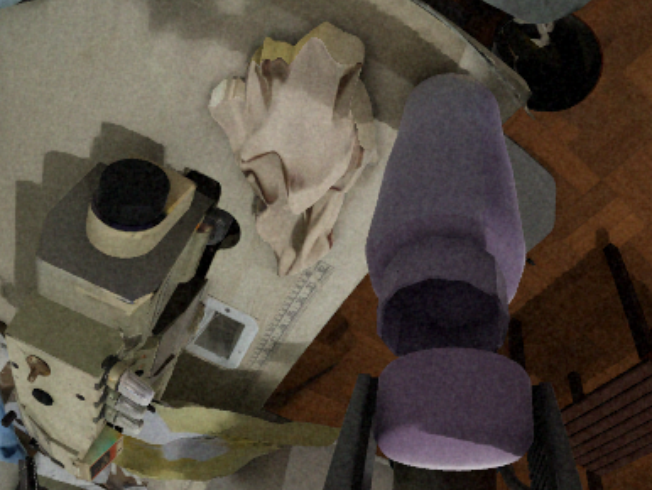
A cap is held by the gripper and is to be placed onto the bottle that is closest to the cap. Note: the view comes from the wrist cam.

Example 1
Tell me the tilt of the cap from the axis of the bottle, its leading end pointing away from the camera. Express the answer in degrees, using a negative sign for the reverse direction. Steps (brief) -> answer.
If it were straight, the cap would be seen about 52° from end-on
It's seen about 65° from end-on
Its tail end leans 65 - 52 = 13° farther from the camera, so its leading end points closer to the camera
Answer: -13
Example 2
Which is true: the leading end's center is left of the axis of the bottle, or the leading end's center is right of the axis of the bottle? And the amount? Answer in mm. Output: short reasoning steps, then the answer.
Leading end at [454, 382], bottle at [442, 327]
Gap along the axis ≈ 16.0 mm
Pushed straight on, it lands at [455, 350]
Its miss has a component of 13.6 px right
Scale that way ≈ 2.64 px/mm
Offset = 13.6 / 2.64 = 5.2 mm
Answer: Right, 5.2 mm
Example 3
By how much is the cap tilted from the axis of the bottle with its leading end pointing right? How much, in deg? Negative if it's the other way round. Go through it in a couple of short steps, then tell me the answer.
Leading end at [454, 382]
20 mm back along its center line: [453, 434]
If it were straight, that would be at [453, 428]
The difference has a component of 0.7 px right
At about 2.88 px/mm, that's 0.7 / 2.88 = 0.2 mm
Its tail end leans asin(0.2 / 20) = 1° that way, so its leading end points left
Answer: -1
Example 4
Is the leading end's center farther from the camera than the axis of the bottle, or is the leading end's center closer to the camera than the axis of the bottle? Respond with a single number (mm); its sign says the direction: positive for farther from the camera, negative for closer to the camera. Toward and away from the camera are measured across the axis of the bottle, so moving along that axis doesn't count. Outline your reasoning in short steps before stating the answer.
Leading end at [454, 382], bottle at [442, 327]
Gap along the axis ≈ 16.0 mm
Pushed straight on, it lands at [455, 350]
Its miss has a component of 23.0 px farther from the camera
Scale that way ≈ 1.82 px/mm
Offset = 23.0 / 1.82 = 12.6 mm
Answer: 12.6
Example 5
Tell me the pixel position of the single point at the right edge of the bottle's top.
[509, 329]
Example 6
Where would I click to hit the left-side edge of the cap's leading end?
[379, 381]
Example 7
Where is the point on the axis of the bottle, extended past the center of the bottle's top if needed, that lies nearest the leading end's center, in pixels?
[440, 359]
